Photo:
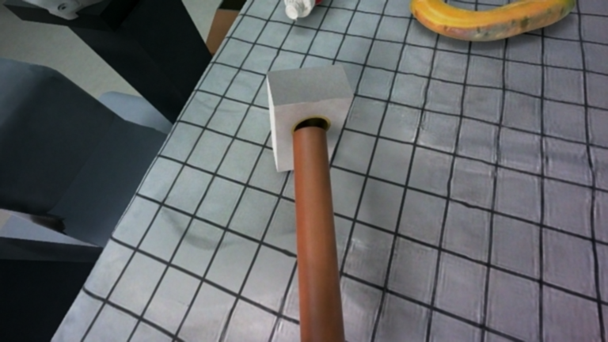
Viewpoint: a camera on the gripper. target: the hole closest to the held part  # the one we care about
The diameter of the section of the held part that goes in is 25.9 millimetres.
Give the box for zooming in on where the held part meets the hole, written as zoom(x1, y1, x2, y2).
zoom(220, 100, 390, 270)
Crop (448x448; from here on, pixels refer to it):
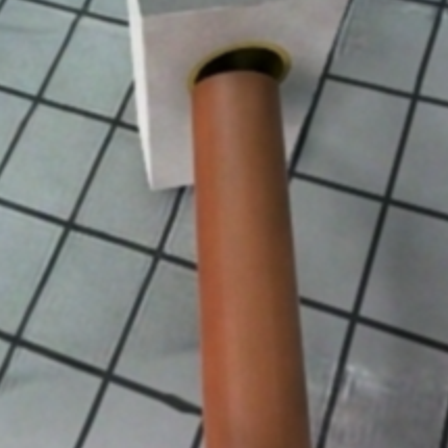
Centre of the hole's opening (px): (239, 76)
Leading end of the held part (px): (235, 90)
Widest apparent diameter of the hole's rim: 92 px
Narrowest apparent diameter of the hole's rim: 50 px
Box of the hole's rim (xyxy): [194, 47, 283, 101]
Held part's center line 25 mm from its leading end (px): (240, 171)
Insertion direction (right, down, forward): [-0.22, -0.89, 0.40]
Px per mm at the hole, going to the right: 3.5
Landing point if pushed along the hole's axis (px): (232, 81)

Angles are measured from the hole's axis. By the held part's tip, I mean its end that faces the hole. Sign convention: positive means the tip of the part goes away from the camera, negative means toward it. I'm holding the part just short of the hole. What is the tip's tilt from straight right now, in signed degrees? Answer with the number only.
-4

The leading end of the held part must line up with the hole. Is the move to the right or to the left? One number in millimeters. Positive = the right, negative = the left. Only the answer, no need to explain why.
2

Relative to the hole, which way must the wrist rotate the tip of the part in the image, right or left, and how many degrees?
Left, 10 degrees

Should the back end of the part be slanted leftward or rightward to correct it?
It should be slanted rightward.
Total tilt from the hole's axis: 11°
